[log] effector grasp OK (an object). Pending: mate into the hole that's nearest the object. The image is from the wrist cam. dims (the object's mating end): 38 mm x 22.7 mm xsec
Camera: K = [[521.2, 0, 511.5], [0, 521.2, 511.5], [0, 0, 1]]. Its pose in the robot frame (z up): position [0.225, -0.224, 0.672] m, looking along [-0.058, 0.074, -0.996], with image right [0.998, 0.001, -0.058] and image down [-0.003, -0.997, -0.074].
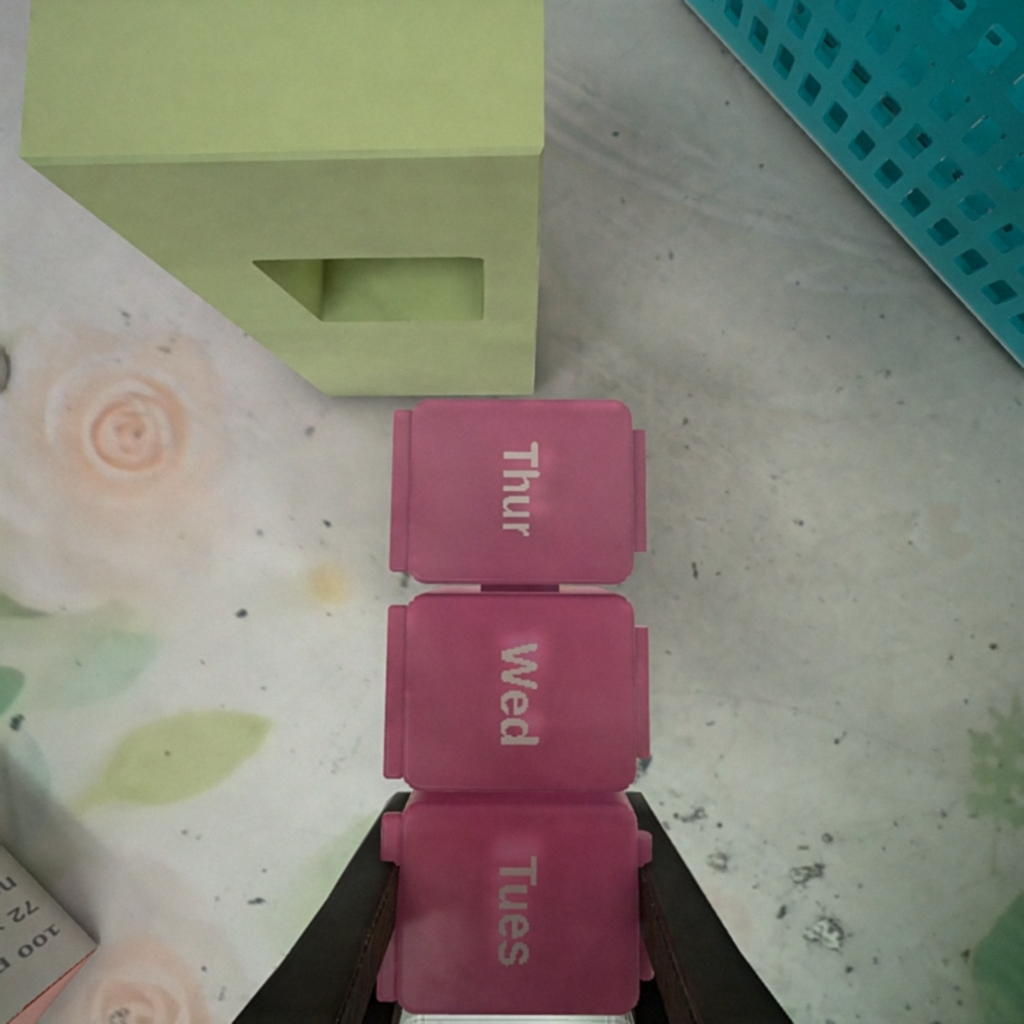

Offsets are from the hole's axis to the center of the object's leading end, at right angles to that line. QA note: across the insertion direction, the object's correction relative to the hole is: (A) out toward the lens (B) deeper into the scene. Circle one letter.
B
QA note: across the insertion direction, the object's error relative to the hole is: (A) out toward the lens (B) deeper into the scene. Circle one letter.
A
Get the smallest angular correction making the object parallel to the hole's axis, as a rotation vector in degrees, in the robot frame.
[1, 0, 0]
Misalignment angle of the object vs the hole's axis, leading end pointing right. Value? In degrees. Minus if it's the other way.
0.3
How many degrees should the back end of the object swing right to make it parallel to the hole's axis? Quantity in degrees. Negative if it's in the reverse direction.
0.3
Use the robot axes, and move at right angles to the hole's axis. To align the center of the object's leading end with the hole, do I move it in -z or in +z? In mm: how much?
-z, 5.4 mm
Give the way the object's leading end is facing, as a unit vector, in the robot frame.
[0.00, 1.00, -0.02]
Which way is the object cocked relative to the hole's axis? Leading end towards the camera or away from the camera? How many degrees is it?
away, 1.1°
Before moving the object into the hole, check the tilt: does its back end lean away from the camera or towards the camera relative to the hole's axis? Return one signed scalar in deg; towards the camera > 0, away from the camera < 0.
1.1
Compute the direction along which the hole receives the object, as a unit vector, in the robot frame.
[0.00, 1.00, 0.00]
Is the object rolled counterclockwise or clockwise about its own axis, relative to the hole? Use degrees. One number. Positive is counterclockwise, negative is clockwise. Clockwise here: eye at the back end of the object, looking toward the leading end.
-1.4
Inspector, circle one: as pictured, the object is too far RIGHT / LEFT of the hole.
Right
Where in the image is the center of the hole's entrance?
[385, 293]
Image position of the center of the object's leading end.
[520, 417]
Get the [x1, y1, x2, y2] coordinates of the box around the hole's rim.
[252, 257, 485, 322]
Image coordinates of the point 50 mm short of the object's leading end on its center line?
[520, 721]
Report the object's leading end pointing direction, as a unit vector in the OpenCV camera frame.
[0.00, -1.00, 0.09]
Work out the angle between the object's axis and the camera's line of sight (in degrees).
74.4°
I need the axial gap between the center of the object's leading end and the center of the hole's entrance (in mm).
25.4 mm
